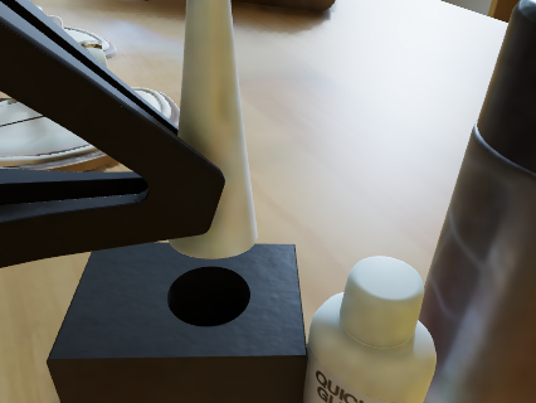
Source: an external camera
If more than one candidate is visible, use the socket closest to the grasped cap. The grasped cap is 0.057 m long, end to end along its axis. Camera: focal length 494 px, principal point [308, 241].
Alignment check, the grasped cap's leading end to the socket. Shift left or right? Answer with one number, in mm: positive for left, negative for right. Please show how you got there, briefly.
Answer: Bottom at [213, 239], socket at [209, 294]
Gap along the axis ≈ 20.6 mm
Pushed straight in, it lands at [215, 298]
Its miss has a component of 6.1 px right
Scale that way ≈ 3.67 px/mm
Offset = 6.1 / 3.67 = 1.7 mm
=> 1.7
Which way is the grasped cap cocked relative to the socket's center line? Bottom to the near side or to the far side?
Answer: near side
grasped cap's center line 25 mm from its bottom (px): [211, 140]
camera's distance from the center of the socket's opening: 14.1 cm
